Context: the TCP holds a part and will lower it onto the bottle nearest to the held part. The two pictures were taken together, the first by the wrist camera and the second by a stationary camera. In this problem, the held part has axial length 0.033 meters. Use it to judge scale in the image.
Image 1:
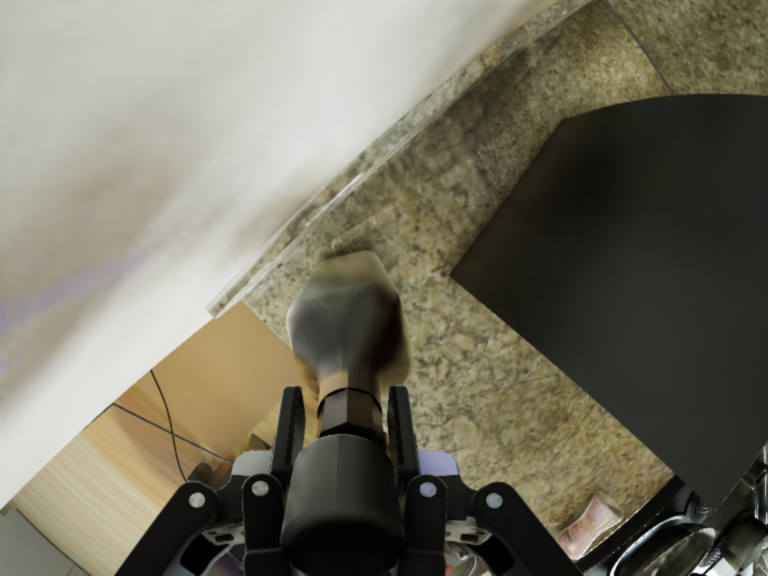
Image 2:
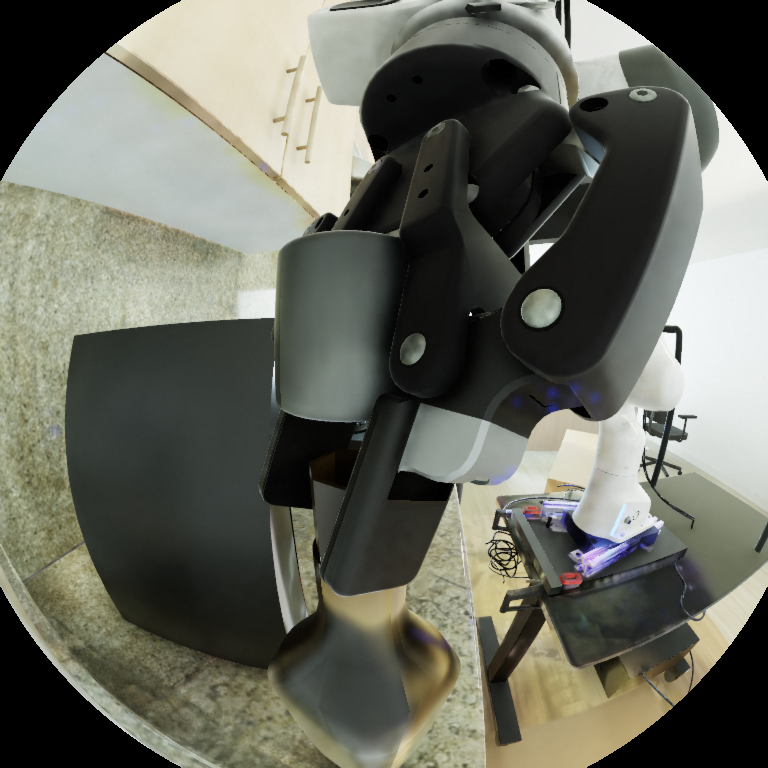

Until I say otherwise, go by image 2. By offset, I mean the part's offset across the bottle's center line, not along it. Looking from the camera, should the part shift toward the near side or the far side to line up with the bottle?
Far side

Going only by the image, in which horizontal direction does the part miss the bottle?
Leftward
